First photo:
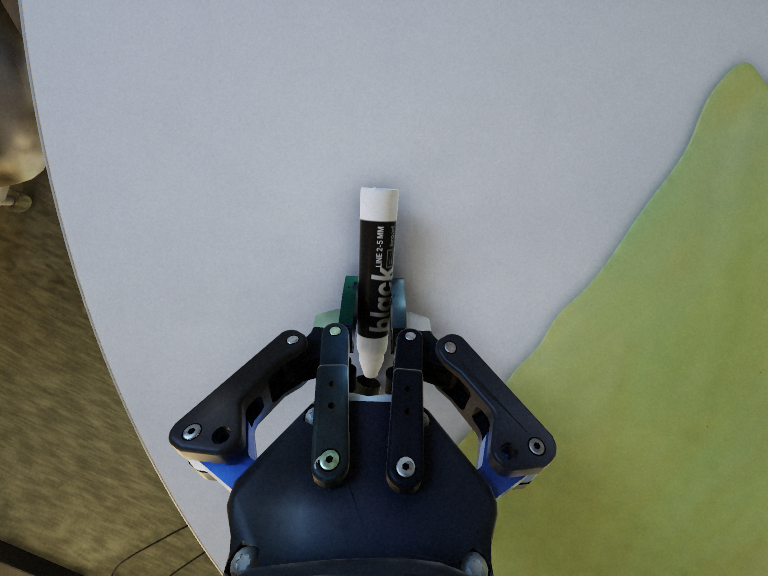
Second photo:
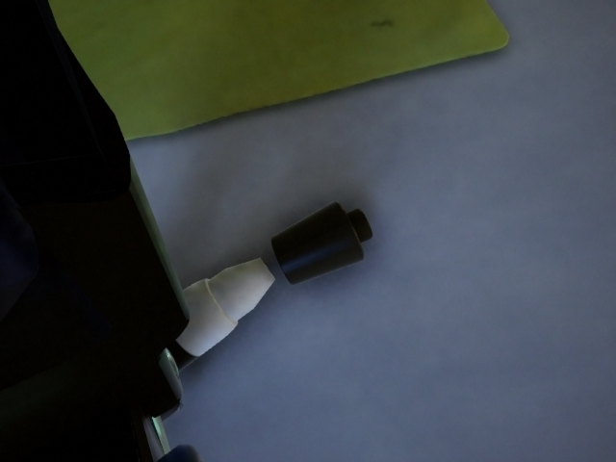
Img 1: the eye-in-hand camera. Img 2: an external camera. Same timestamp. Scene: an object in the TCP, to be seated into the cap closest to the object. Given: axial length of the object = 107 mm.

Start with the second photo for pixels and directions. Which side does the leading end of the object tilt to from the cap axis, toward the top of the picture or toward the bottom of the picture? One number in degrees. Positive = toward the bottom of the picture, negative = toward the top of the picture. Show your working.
Leading end at (267, 268)
20 mm back along its center line: (210, 309)
If it were straight, that would be at (208, 296)
The difference has a component of 12.5 px toward the bottom of the picture
At about 3.38 px/mm, that's 12.5 / 3.38 = 3.7 mm
Its rear end leans asin(3.7 / 20) = 11° that way, so its leading end points toward the top of the picture
So: -11
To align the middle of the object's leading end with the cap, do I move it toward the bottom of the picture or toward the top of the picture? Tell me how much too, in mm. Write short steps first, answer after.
Leading end at (267, 268), cap at (282, 261)
Gap along the axis ≈ 5.0 mm
Pushed straight in, it lands at (282, 261)
Its miss has a component of 0.5 px toward the bottom of the picture
Scale that way ≈ 3.3 px/mm
Offset = 0.5 / 3.3 = 0.2 mm
So: up, 0.2 mm
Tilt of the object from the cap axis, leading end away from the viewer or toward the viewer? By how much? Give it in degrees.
away, 12°
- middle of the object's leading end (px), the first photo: (370, 374)
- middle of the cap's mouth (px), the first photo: (368, 381)
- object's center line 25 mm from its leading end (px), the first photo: (372, 337)
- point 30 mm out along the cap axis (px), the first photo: (383, 336)
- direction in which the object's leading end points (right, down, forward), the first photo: [-0.05, 0.95, 0.31]
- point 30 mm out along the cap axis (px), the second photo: (193, 302)
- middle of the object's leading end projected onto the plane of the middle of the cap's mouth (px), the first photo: (368, 381)
